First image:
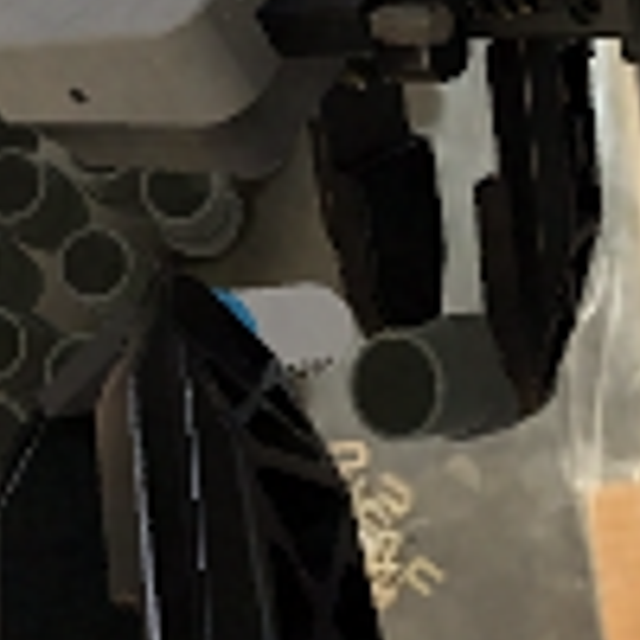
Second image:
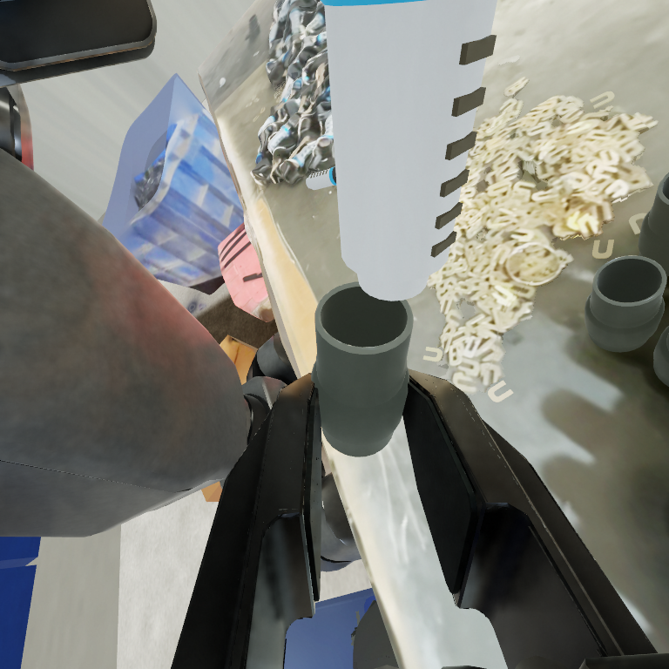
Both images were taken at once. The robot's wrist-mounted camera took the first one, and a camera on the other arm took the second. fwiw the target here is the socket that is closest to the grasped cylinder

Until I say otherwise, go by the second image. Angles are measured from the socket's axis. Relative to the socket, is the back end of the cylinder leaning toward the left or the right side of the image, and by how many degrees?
Toward the left side, 3 degrees

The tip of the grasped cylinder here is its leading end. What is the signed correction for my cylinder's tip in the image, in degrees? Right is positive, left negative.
-3°

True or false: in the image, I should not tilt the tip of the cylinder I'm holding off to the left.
False

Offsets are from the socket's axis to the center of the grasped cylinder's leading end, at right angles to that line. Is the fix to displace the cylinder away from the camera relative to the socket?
Yes

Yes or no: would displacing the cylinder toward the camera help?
No

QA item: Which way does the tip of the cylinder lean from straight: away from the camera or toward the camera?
The tip leans 2° toward the camera.

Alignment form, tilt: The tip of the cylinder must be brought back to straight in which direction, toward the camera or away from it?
The tip must be brought back 2° away from the camera.

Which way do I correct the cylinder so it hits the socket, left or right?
left
